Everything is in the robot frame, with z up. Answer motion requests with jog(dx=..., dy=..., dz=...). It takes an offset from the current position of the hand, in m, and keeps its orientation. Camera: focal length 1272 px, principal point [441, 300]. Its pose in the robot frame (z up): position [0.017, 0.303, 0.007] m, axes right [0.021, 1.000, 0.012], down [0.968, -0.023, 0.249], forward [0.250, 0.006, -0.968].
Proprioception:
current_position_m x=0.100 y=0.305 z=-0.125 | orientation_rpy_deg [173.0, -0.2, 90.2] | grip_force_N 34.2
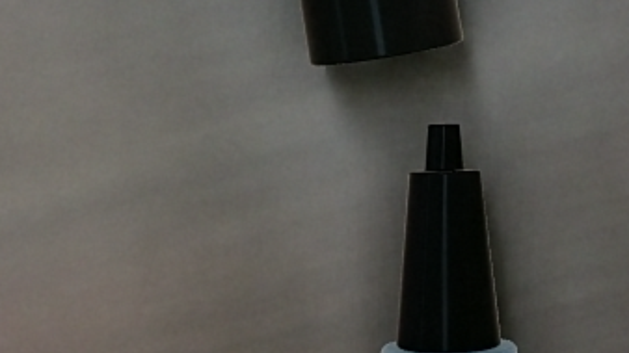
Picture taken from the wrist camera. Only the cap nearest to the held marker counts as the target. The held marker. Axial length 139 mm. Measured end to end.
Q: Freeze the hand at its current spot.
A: jog(dx=0.000, dy=0.000, dz=0.000)

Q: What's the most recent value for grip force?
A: 34.2 N
